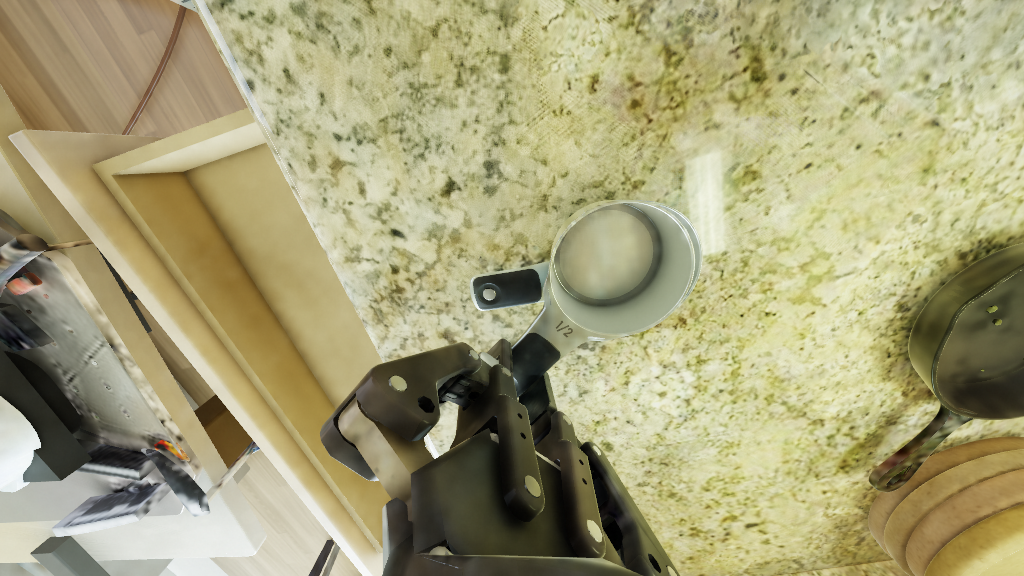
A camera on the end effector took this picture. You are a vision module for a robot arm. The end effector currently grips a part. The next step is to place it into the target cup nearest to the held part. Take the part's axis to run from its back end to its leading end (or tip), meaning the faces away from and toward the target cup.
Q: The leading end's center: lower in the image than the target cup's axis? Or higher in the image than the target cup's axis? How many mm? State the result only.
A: Higher, 11 mm
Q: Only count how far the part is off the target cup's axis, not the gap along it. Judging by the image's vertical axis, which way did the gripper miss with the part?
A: Up
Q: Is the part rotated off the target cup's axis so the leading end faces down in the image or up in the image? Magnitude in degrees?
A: Down, 2°
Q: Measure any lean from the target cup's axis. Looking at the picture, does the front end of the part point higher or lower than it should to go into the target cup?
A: lower
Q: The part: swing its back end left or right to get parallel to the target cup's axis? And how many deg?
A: Right, 2°
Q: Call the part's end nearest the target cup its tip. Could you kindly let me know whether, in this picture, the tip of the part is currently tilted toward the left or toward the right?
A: The tip is tilted toward the right.
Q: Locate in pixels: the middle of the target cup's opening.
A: (633, 270)
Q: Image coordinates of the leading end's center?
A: (605, 256)
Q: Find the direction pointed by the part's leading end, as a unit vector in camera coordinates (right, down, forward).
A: [0.06, -0.34, 0.94]
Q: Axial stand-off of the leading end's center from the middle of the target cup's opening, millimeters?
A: 8 mm
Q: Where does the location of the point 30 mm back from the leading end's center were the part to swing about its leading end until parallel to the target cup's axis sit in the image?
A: (620, 273)
